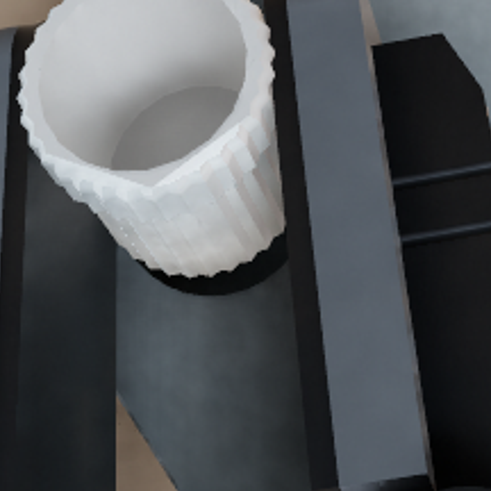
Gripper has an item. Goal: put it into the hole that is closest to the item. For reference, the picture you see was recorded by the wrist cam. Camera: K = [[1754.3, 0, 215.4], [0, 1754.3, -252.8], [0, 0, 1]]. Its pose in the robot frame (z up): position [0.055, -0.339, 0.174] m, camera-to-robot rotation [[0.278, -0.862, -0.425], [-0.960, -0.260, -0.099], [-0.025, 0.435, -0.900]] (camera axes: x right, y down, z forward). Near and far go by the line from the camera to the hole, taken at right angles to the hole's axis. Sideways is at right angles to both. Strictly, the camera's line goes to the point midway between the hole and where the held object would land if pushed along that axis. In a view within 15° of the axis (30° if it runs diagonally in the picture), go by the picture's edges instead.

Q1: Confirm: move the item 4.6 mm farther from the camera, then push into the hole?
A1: Not yet. Tilt the item's rear end 7° closer to the camera, pivoting on its leading end. Then make that move, and push it straight in.

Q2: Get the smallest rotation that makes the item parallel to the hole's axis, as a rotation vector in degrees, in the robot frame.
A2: [4, -5, -2]

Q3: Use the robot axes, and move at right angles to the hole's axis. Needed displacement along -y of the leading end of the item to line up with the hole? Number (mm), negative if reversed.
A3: -2.6
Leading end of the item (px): (203, 178)
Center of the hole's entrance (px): (213, 191)
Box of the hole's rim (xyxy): [114, 92, 315, 296]
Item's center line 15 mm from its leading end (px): (153, 88)
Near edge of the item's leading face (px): (256, 265)
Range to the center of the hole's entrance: 15.3 cm
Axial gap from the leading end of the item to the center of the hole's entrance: 15.6 mm
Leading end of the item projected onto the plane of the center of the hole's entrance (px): (239, 237)
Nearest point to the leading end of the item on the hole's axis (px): (176, 129)
